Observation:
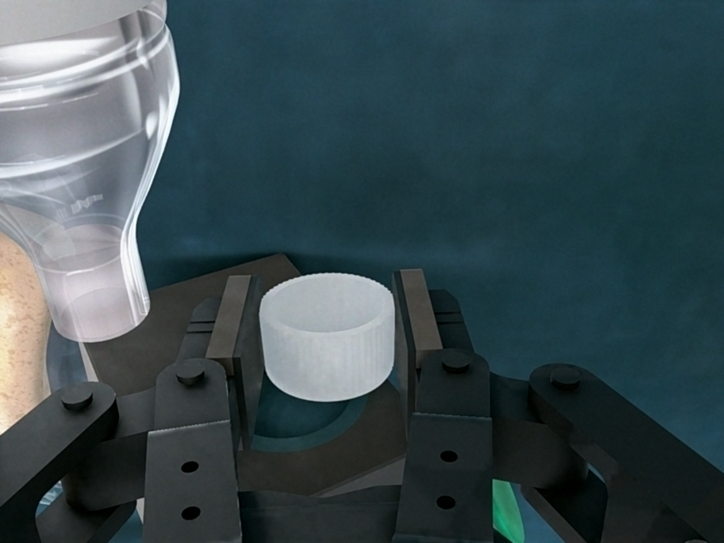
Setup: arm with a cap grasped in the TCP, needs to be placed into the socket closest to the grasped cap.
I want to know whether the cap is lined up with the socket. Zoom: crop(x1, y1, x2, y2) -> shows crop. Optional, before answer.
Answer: crop(150, 123, 570, 543)
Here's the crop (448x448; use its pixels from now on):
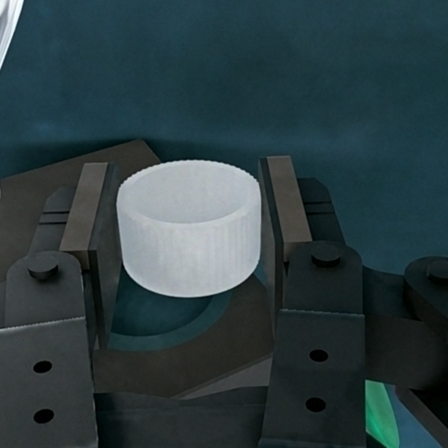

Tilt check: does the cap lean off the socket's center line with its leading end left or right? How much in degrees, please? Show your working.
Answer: Leading end at [191, 260]
10 mm back along its center line: [190, 221]
If it were straight, that would be at [191, 226]
The difference has a component of 1.3 px left
At about 4.57 px/mm, that's 1.3 / 4.57 = 0.3 mm
Its back end leans asin(0.3 / 10) = 2° that way, so its leading end points right
Answer: right, 2°

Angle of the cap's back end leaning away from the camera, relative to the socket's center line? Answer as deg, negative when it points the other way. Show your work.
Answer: If it were straight, the cap would be seen about 47° from end-on
It's seen about 57° from end-on
Its back end leans 57 - 47 = 10° away from the camera, so its leading end points toward the camera
Answer: 10

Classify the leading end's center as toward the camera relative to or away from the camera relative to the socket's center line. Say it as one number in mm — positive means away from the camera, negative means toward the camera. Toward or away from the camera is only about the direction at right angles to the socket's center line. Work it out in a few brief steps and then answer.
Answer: Leading end at [191, 260], socket at [144, 281]
Gap along the axis ≈ 9.3 mm
Pushed straight in, it lands at [191, 289]
Its miss has a component of 9.9 px toward the camera
Scale that way ≈ 3.07 px/mm
Offset = 9.9 / 3.07 = 3.2 mm
Answer: -3.2
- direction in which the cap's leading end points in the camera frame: [0.02, 0.90, 0.44]
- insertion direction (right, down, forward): [-0.03, 0.81, 0.59]
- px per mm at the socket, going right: 4.3
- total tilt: 10°
